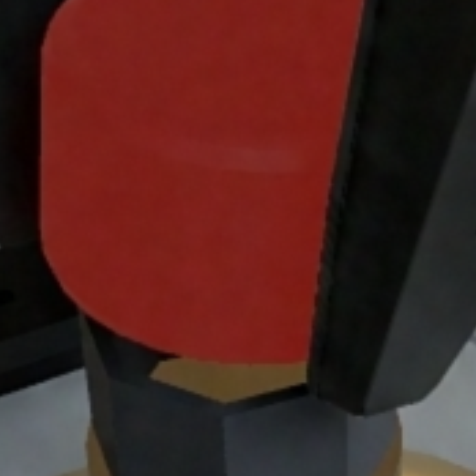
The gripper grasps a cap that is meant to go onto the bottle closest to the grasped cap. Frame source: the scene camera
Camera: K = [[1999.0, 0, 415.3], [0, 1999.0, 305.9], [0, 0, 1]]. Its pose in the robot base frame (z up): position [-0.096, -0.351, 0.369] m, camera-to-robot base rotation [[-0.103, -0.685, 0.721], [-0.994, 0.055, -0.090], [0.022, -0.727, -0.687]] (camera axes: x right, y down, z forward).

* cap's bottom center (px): x=240, y=254
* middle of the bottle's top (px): x=237, y=298
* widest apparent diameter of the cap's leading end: 389 px
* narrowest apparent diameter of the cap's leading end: 220 px
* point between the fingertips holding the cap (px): x=170, y=311
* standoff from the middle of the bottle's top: 5.1 mm
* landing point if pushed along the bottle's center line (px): x=243, y=300
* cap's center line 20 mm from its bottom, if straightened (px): x=230, y=53
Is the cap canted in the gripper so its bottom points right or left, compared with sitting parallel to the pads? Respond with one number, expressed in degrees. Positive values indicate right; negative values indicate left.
0
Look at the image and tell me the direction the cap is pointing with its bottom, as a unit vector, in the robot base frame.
[-0.12, 0.11, -0.99]
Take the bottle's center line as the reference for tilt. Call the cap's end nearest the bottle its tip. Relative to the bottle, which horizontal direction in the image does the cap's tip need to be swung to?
Right
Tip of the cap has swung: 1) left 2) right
1
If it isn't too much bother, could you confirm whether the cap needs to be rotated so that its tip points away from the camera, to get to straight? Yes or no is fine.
Yes
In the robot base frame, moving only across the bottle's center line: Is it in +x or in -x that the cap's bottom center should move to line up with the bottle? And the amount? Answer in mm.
+x, 0.2 mm
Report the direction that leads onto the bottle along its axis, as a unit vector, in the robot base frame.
[0.00, 0.00, -1.00]
